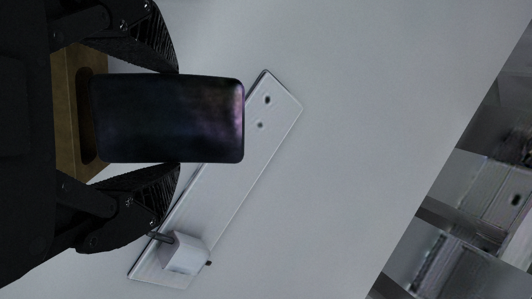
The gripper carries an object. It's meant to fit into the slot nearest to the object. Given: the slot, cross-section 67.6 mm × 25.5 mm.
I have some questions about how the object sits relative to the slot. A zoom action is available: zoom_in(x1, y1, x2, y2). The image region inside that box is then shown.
zoom_in(50, 20, 310, 280)
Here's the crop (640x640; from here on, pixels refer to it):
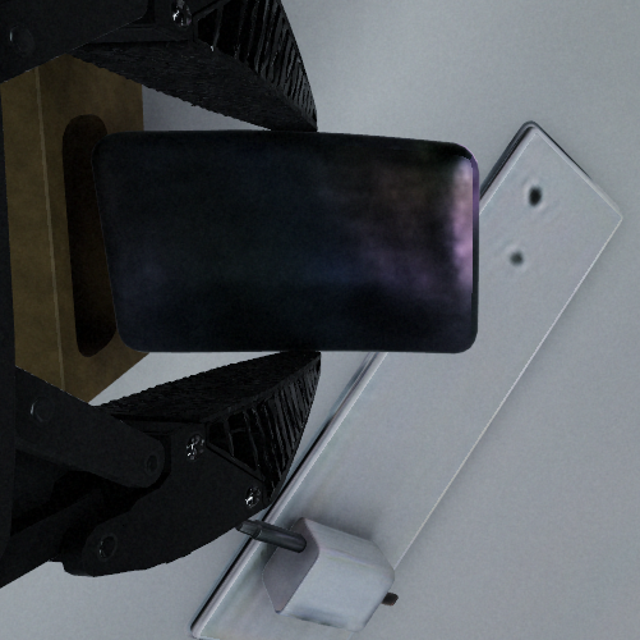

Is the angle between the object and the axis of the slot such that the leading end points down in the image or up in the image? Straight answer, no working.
Down

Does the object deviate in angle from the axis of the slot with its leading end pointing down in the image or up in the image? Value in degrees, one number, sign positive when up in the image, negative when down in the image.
-4

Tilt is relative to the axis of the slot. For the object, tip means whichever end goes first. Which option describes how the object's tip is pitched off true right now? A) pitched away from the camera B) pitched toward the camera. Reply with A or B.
A

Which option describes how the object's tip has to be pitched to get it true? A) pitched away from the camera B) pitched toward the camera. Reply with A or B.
B

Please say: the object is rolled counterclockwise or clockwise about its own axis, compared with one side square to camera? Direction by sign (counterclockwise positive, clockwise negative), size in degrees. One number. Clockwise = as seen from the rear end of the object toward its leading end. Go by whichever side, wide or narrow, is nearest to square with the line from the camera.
10

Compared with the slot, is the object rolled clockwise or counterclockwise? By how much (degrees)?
Clockwise, 1 degree

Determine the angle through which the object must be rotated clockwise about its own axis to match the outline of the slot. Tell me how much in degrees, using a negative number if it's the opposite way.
-1

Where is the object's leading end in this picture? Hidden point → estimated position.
(110, 240)

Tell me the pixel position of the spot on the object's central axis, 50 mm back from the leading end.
(290, 244)

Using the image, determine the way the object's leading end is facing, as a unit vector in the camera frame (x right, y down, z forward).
[-1.00, -0.02, -0.07]

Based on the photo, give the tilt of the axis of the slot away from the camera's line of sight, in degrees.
65 degrees

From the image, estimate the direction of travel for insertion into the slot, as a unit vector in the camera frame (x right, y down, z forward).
[-0.99, -0.08, -0.14]

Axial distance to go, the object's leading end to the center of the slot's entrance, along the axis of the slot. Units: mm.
5 mm

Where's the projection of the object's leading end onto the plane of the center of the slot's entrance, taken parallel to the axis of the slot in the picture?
(92, 239)
